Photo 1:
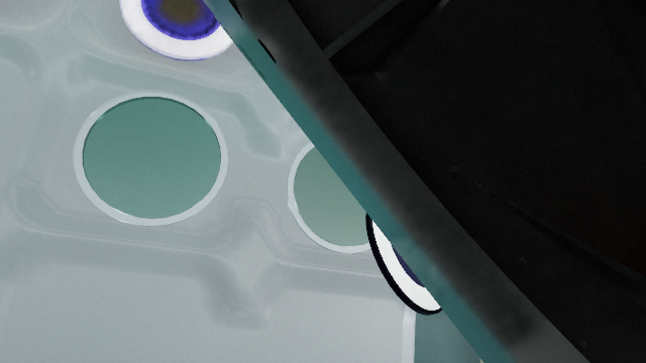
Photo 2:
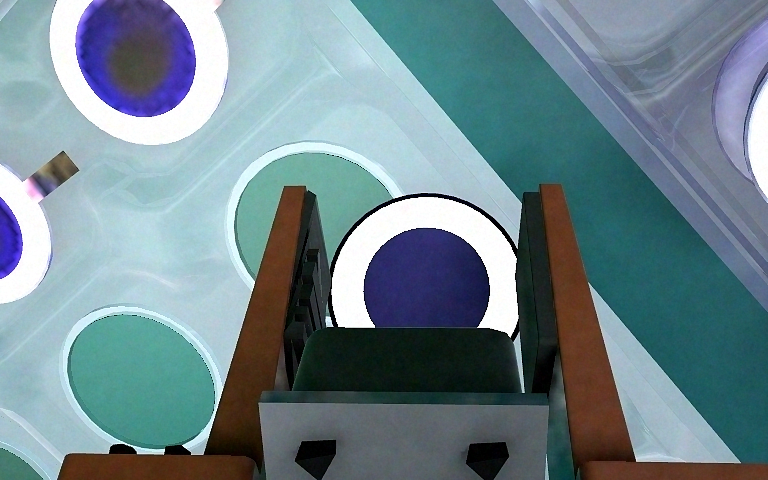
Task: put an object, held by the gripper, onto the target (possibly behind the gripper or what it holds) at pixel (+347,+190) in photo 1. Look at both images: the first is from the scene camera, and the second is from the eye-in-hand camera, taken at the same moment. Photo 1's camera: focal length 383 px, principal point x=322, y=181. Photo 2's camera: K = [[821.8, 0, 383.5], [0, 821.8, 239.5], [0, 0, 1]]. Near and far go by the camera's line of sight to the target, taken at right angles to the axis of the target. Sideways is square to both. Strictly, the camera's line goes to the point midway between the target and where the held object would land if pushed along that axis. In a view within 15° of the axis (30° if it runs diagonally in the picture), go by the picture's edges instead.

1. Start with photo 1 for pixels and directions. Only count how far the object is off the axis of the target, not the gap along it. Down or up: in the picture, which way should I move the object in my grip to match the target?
up
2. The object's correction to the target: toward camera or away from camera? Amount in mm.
Toward camera, 6.5 mm.
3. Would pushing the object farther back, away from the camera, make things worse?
Yes
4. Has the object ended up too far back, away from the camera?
Yes
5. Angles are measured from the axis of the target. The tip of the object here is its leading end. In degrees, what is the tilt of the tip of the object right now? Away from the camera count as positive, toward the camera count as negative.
-34°
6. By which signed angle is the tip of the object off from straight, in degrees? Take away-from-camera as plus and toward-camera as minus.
-34°
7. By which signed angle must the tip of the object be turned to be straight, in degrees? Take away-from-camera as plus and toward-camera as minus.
+34°
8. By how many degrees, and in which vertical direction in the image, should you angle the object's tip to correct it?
9° up
